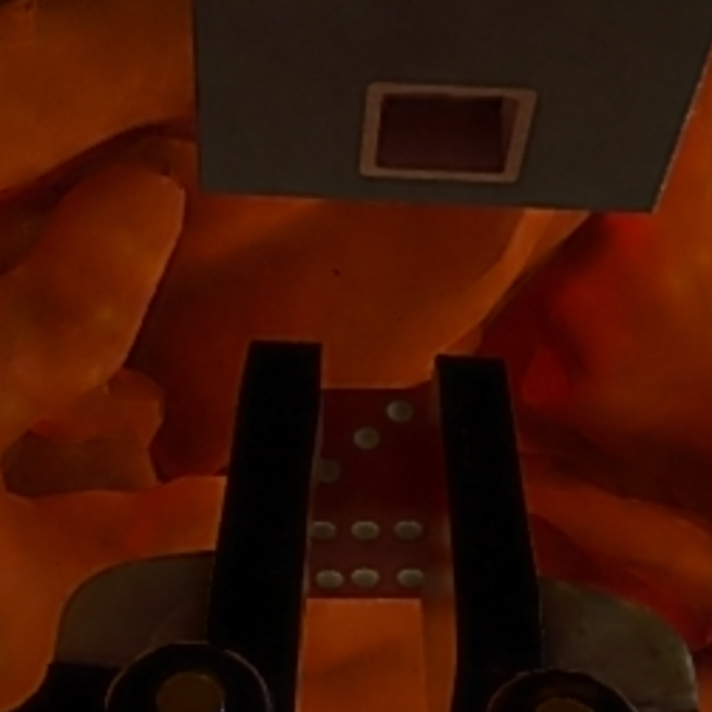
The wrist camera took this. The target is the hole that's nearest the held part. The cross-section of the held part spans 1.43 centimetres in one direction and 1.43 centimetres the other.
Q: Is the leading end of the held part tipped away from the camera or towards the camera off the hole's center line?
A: away
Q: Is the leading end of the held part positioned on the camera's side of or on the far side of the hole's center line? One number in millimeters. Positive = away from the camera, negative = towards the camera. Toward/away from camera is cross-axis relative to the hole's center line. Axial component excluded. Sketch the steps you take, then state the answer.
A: Leading end at (367, 433), hole at (445, 134)
Gap along the axis ≈ 34.4 mm
Pushed straight in, it lands at (370, 147)
Its miss has a component of 12.9 px away from the camera
Scale that way ≈ 5.04 px/mm
Offset = 12.9 / 5.04 = 2.6 mm
Answer: 2.6
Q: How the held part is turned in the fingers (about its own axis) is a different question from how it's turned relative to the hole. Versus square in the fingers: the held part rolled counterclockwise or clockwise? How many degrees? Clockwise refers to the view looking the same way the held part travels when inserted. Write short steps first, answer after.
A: Across its leading end, its midline runs from (296, 434) to (439, 433)
Square in the fingers, that would run from (296, 429) to (439, 438)
So it's rolled about 6° counterclockwise
Answer: 6° counterclockwise
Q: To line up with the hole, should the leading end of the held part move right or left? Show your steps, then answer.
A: Leading end at (367, 433), hole at (445, 134)
Gap along the axis ≈ 34.4 mm
Pushed straight in, it lands at (370, 147)
Its miss has a component of 75.1 px left
Scale that way ≈ 8.91 px/mm
Offset = 75.1 / 8.91 = 8.4 mm
Answer: right
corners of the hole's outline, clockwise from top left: (382, 92), (520, 98), (503, 174), (374, 168)
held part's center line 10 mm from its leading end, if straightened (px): (367, 532)
